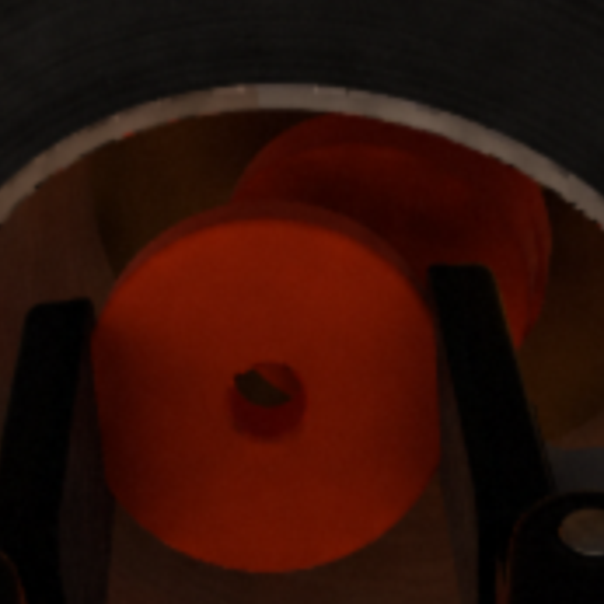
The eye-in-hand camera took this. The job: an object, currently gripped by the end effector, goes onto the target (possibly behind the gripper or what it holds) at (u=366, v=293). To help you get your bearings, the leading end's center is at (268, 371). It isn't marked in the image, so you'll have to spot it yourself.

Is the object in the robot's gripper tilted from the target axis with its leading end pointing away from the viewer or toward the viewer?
away
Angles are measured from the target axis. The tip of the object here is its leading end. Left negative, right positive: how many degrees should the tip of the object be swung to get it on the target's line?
6°
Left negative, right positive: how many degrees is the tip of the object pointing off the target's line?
-6°
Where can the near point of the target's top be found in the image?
(414, 155)
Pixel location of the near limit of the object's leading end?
(315, 203)
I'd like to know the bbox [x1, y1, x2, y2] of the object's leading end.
[91, 198, 443, 533]
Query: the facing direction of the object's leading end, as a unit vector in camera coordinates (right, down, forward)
[-0.03, -0.27, 0.96]
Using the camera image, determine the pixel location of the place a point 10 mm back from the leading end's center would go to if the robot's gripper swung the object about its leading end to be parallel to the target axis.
(247, 430)
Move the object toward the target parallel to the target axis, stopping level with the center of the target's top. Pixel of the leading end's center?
(299, 287)
